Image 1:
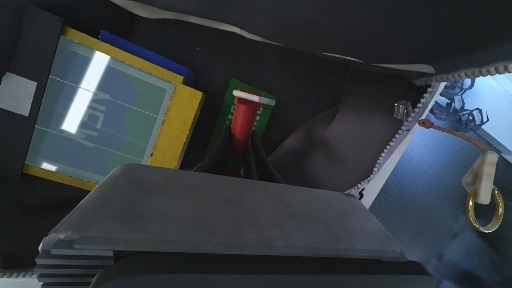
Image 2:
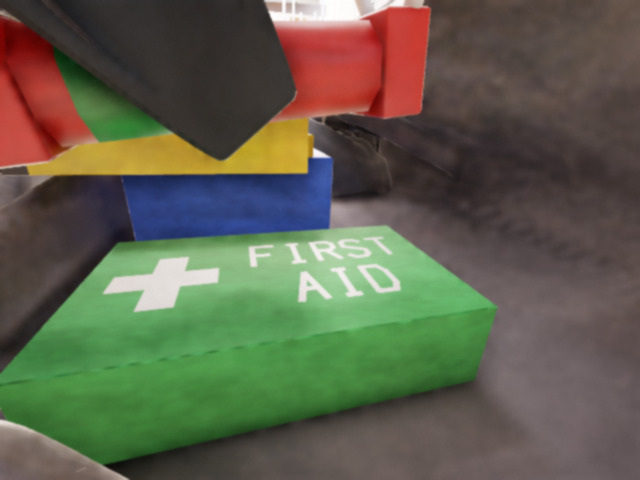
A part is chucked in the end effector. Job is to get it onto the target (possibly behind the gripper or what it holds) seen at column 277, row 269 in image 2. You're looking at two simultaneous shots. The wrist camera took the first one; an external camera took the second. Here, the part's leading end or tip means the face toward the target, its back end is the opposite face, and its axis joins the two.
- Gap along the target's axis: 36.6 mm
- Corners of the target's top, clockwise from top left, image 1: x=231, y=77, x=277, y=96, x=249, y=171, x=203, y=156
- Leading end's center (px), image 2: x=237, y=131
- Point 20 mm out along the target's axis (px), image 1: x=241, y=128
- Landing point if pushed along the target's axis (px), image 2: x=247, y=268
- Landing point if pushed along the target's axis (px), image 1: x=236, y=132
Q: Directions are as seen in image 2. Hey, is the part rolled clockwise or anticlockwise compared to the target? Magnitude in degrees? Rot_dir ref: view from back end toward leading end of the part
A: 8° anticlockwise
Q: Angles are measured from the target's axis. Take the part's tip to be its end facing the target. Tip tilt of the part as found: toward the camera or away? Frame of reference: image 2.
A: As found, the tip is tilted 5° away from the camera.
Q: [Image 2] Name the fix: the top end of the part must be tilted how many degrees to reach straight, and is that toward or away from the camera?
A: 5 degrees away from the camera
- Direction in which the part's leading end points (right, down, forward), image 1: [-0.18, -0.30, 0.94]
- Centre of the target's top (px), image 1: x=240, y=126
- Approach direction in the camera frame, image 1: [-0.15, -0.17, 0.97]
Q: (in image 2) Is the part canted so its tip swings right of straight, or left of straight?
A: Right
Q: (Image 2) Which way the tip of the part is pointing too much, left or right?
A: It points too much to the right.
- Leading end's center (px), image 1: x=238, y=136
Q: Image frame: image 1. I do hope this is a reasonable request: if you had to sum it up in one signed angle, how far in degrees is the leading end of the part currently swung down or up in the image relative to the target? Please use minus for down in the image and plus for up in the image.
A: +8°
